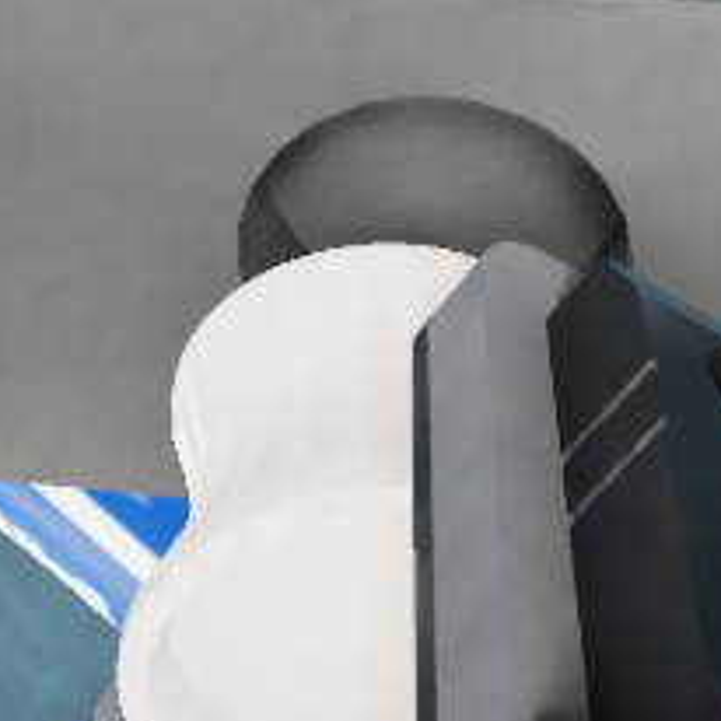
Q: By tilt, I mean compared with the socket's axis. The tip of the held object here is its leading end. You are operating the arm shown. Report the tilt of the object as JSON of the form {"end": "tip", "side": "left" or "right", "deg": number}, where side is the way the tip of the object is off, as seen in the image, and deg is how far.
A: {"end": "tip", "side": "left", "deg": 9}
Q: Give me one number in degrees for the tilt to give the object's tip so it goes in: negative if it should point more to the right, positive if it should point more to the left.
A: -9°
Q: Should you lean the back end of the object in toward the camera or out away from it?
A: toward
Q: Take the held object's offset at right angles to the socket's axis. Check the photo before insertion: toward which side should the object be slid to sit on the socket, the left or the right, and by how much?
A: The right, 2.4 mm
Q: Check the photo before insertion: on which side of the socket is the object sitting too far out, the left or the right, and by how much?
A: The left, 2.4 mm
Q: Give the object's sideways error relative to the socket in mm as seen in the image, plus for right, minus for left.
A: -2.4 mm
